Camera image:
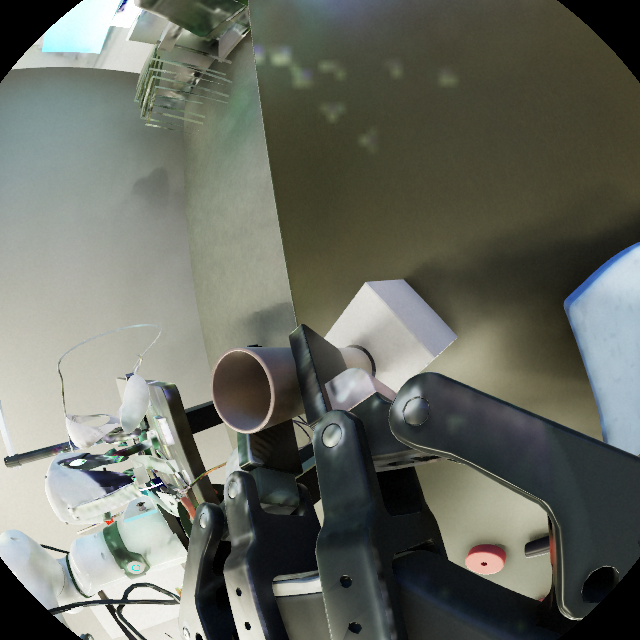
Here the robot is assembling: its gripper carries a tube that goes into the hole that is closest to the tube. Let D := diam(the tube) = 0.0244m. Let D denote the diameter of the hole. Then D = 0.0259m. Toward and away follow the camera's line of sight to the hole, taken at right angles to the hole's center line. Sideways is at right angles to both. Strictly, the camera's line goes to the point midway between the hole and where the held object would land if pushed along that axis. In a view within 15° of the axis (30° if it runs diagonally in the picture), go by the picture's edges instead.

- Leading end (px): (351, 369)
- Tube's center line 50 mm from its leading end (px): (307, 378)
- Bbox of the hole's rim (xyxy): [338, 344, 375, 387]
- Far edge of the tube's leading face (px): (332, 377)
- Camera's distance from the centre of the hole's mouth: 15.8 cm
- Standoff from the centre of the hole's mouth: 4.9 mm
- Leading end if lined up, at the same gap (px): (351, 369)
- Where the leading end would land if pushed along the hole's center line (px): (356, 366)
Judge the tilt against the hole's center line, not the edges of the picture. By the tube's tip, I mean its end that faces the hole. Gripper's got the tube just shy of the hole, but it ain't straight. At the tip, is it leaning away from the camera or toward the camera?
Away
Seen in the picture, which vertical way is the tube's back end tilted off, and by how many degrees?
Up, 5°
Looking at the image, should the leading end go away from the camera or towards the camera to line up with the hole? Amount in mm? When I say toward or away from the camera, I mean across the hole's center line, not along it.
Towards, 0.3 mm
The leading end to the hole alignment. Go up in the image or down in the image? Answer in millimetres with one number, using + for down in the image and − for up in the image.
-0.1
